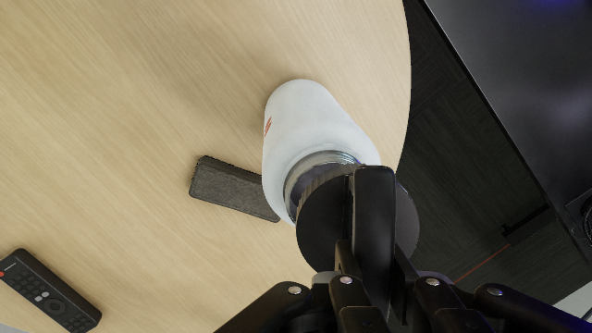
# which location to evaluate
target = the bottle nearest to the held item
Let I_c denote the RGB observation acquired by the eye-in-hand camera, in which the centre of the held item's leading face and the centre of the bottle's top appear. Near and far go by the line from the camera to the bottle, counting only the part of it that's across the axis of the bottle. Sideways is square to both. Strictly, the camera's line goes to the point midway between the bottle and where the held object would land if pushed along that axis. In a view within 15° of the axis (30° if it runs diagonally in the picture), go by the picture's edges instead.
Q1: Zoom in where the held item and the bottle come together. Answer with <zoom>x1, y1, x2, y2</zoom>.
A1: <zoom>230, 103, 460, 333</zoom>
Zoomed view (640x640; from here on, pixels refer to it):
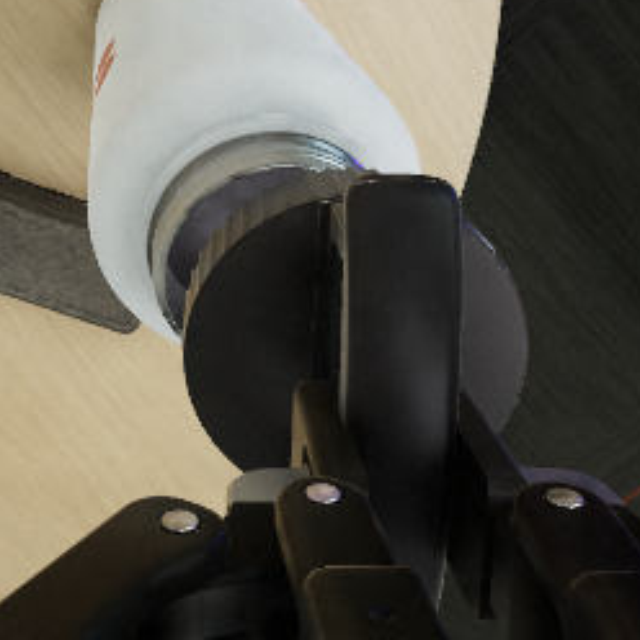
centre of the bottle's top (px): (279, 275)
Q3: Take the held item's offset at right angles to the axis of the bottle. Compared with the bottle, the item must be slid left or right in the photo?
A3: Left
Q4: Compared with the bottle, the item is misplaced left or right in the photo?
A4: Right
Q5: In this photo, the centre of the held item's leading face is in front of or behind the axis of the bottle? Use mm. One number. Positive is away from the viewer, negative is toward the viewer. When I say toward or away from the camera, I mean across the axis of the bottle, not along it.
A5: 4.8
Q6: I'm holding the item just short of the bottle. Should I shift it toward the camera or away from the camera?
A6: I should shift it toward the camera.
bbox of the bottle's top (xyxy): [156, 163, 399, 377]
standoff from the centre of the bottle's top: 16.9 mm
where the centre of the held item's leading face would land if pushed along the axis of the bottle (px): (324, 278)
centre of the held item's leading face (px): (340, 315)
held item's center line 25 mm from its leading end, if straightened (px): (369, 382)
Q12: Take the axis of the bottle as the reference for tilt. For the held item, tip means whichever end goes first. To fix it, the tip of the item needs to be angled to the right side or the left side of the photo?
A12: It needs to be angled to the left side.
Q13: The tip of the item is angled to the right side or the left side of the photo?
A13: It is angled to the right side.
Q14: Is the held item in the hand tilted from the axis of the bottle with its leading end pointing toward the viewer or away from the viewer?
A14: away
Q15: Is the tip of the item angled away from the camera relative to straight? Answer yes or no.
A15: yes
